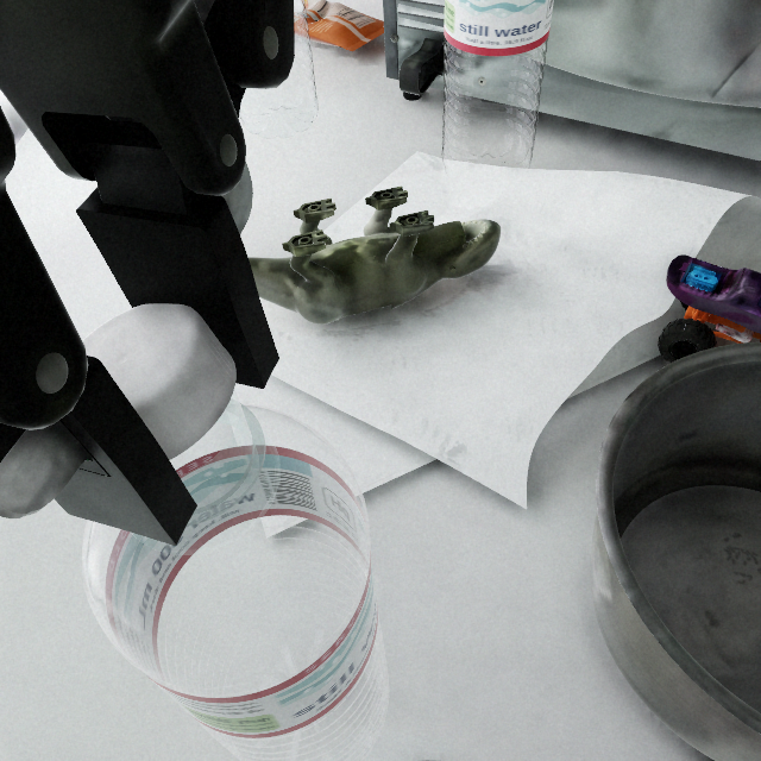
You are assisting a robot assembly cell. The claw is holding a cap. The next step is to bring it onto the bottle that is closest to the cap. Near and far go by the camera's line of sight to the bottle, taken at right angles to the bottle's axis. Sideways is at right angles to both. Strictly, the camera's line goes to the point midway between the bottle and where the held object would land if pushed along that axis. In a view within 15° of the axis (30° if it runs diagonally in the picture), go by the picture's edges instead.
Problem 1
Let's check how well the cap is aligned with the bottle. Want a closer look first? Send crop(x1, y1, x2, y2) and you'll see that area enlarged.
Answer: crop(50, 290, 330, 570)
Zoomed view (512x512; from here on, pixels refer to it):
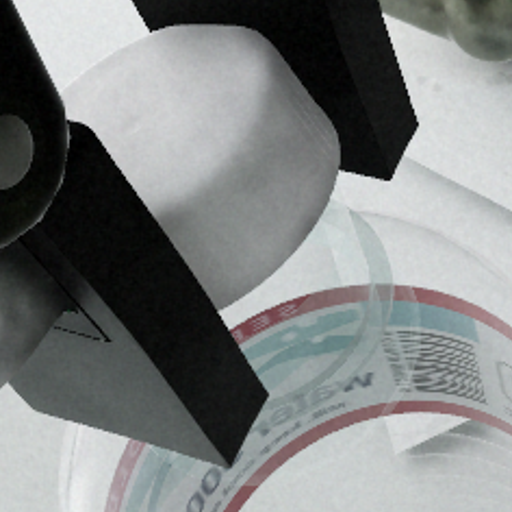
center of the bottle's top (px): [252, 299]
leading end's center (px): [203, 206]
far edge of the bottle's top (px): [203, 204]
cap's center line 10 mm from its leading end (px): [139, 133]
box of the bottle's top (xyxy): [110, 187, 392, 428]
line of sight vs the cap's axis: 55 deg
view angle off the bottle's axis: 37 deg
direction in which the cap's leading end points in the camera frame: [0.33, 0.64, 0.69]
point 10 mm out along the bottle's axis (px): [222, 242]
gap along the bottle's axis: 15.5 mm
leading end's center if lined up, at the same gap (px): [205, 207]
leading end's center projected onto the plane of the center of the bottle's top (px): [250, 298]
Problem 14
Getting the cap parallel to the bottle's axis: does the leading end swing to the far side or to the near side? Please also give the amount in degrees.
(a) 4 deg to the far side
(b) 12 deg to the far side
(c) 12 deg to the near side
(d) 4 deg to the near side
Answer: b
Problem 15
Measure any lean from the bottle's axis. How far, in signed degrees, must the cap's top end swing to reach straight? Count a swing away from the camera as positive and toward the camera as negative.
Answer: -12°
